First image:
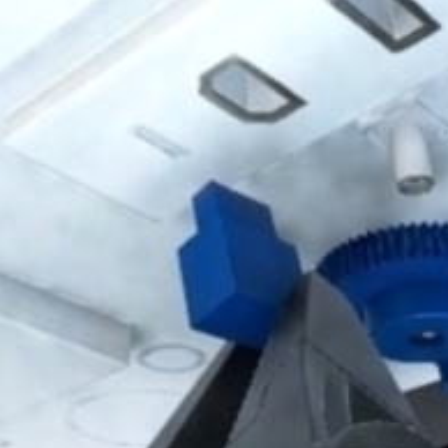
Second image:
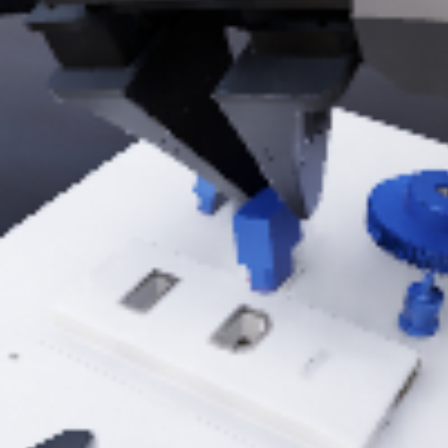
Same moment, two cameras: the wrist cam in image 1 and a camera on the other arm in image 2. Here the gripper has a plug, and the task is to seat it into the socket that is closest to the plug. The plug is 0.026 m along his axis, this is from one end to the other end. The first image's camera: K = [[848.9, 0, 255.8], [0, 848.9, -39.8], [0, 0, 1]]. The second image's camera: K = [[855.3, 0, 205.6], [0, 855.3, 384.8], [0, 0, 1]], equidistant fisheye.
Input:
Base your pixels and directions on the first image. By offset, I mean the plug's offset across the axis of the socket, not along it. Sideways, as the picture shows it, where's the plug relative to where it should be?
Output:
Too far left
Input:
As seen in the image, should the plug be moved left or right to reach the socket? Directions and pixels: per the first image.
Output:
Right
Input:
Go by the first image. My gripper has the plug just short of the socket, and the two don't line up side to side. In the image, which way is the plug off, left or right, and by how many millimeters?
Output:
Left, 4.1 mm
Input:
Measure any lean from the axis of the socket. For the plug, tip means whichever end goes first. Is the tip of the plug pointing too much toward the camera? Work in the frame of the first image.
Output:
No
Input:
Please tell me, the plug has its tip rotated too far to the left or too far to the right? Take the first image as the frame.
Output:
Too far to the left.
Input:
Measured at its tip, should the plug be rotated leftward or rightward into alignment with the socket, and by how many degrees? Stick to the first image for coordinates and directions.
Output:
Rightward, 11.3°
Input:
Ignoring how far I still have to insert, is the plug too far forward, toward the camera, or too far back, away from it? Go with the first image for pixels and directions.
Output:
It's too far back.
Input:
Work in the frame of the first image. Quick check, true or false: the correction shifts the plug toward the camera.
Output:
True
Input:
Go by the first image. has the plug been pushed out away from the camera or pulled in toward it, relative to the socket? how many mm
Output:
pushed out away from the camera, 7.5 mm
